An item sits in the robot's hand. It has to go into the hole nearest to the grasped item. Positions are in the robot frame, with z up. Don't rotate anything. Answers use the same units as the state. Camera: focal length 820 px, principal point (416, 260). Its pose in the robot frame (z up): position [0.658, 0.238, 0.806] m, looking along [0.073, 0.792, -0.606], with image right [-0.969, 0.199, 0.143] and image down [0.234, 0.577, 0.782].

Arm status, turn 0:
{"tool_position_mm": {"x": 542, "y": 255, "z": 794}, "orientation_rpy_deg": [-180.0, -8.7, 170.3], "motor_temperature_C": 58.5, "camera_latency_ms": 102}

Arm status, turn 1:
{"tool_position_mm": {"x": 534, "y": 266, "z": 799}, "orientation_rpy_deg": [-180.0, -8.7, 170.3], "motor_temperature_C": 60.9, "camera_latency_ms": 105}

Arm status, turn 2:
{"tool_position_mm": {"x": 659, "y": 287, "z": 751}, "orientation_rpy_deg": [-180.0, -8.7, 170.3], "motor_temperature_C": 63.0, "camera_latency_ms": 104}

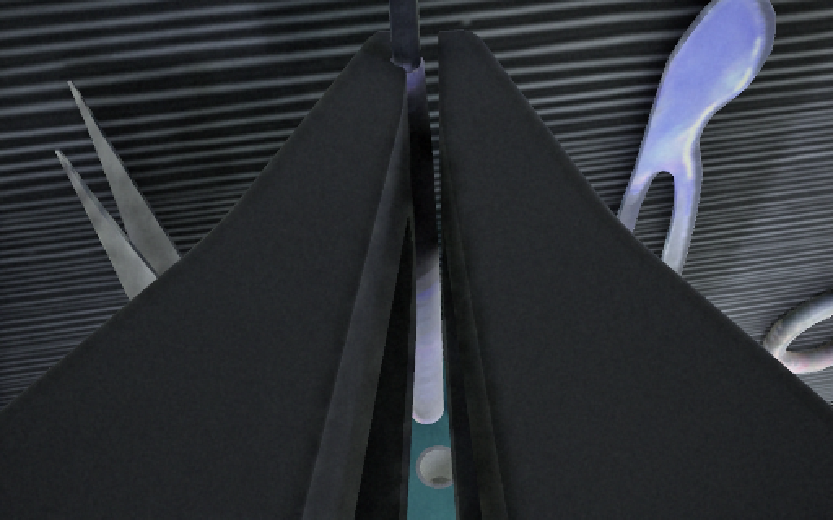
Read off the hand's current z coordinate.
751
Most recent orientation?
[-180.0, -8.7, 170.3]
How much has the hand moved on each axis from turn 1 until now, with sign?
{"x": 125, "y": 21, "z": -48}
